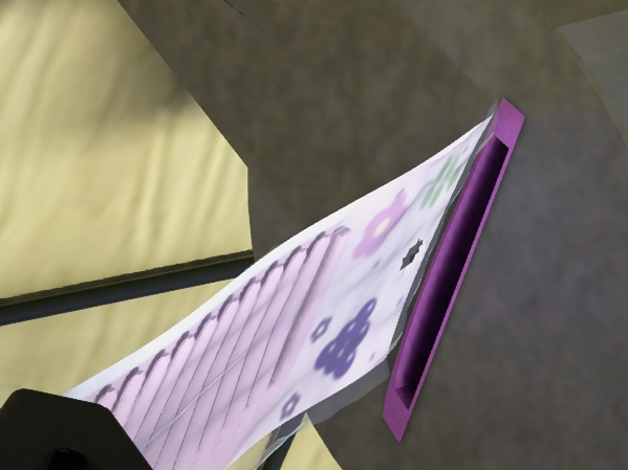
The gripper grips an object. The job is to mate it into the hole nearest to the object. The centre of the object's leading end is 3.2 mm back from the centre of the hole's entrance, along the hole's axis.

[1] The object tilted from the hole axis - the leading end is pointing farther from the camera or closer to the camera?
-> farther
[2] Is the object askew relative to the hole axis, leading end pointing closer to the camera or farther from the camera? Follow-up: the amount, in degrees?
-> farther, 16.3 degrees
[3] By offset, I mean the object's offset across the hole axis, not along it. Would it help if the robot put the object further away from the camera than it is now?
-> Yes
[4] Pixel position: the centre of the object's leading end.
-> (442, 237)
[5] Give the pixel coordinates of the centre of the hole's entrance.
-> (445, 272)
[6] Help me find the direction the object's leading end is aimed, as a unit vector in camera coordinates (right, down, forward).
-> [0.49, -0.34, 0.80]
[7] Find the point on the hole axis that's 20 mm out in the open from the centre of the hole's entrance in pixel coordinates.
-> (364, 298)
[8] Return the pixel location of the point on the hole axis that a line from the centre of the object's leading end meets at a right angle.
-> (432, 276)
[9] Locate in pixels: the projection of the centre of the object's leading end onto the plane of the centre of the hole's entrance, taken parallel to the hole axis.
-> (455, 233)
